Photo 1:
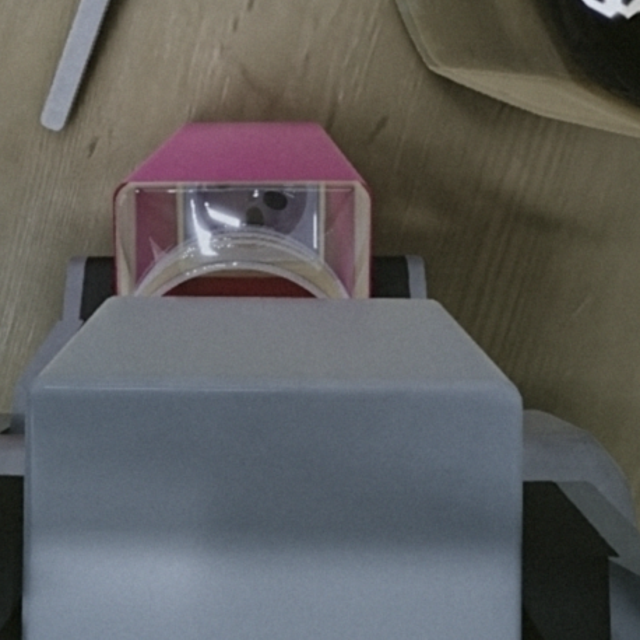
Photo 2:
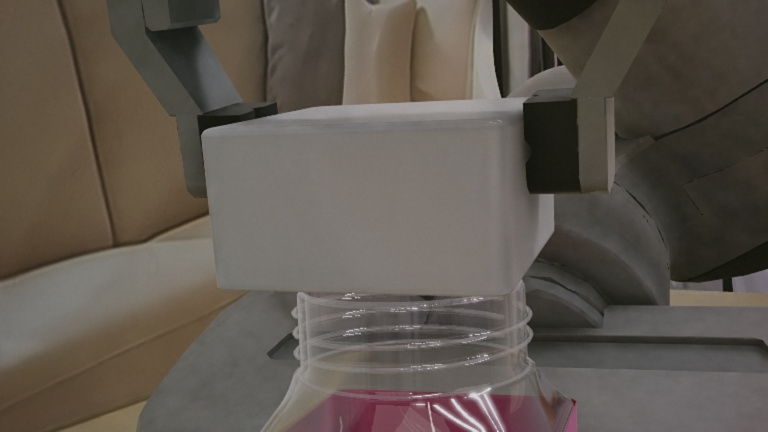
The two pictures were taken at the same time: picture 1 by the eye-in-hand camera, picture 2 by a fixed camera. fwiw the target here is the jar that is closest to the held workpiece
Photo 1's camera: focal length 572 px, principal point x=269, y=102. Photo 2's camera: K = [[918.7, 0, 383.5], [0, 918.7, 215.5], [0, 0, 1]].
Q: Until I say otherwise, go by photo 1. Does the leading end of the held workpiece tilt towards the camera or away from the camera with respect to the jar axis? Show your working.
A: Leading end at x=271, y=469
20 mm back along its center line: x=271, y=568
If it were straight, that would be at x=273, y=584
The difference has a component of 14.8 px towards the camera
At about 7.31 px/mm, that's 14.8 / 7.31 = 2.0 mm
Its back end leans asin(2.0 / 20) = 6° that way, so its leading end points away from the camera
=> away
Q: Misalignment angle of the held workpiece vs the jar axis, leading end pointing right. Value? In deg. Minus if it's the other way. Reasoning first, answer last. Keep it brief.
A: Leading end at x=271, y=469
20 mm back along its center line: x=271, y=568
If it were straight, that would be at x=273, y=584
The difference has a component of 2.8 px left
At about 7.89 px/mm, that's 2.8 / 7.89 = 0.4 mm
Its back end leans asin(0.4 / 20) = 1° that way, so its leading end points right
=> 1
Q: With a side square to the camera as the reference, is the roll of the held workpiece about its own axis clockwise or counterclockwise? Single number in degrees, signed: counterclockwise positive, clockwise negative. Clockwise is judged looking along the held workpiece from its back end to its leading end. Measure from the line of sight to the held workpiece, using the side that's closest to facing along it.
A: -1
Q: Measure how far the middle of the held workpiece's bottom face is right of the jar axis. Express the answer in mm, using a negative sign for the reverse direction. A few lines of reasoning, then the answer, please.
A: Leading end at x=271, y=469, jar at x=238, y=389
Gap along the axis ≈ 3.4 mm
Pushed straight on, it lands at x=270, y=454
Its miss has a component of 33.7 px right
Scale that way ≈ 6.0 px/mm
Offset = 33.7 / 6.0 = 5.6 mm
=> 5.6
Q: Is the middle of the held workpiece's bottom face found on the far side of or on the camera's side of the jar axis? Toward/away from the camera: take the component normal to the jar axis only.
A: far side
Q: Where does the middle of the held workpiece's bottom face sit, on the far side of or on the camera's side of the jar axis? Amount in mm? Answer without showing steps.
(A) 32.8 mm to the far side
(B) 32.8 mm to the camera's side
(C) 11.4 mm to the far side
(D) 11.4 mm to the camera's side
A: C
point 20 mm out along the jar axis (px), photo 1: x=232, y=478
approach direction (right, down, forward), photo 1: [-0.01, -0.09, 1.00]
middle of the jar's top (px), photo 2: x=410, y=283
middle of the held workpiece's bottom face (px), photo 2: x=399, y=257
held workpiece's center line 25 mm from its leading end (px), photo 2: x=392, y=134
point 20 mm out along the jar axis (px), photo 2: x=405, y=177
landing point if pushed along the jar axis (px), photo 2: x=400, y=274
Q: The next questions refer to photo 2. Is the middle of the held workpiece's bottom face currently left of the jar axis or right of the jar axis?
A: left
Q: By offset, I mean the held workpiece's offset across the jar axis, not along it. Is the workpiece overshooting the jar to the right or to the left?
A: left
